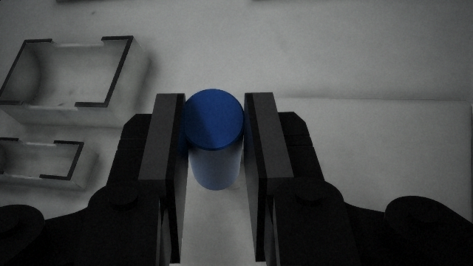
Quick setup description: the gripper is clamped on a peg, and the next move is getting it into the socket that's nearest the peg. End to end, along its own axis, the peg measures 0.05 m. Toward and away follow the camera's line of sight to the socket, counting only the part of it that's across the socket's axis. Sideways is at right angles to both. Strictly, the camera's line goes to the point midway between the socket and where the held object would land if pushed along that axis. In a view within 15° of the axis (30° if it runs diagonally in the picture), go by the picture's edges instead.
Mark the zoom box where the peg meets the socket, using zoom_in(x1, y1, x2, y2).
zoom_in(70, 46, 290, 266)
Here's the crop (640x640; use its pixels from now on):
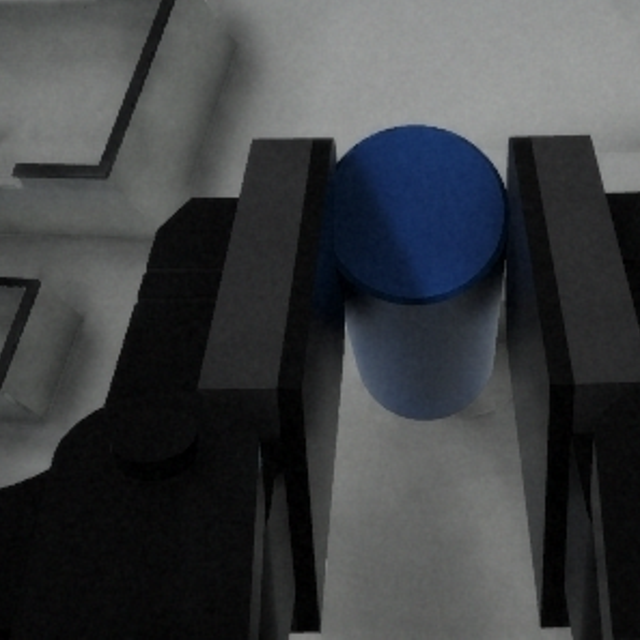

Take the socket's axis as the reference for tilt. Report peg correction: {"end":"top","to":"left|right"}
{"end":"top","to":"left"}

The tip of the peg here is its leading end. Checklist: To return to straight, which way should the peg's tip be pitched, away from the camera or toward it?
The tip should be pitched 22° toward the camera.

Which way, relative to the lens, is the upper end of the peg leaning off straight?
Toward the lens

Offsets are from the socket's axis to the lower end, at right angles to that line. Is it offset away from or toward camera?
Toward

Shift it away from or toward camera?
Away
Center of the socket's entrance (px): [473, 354]
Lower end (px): [425, 353]
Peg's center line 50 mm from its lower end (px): [417, 213]
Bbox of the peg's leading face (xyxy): [356, 287, 494, 421]
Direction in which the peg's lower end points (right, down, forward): [-0.03, 0.30, 0.95]
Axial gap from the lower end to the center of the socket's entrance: 19 mm
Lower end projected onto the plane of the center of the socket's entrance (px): [477, 416]
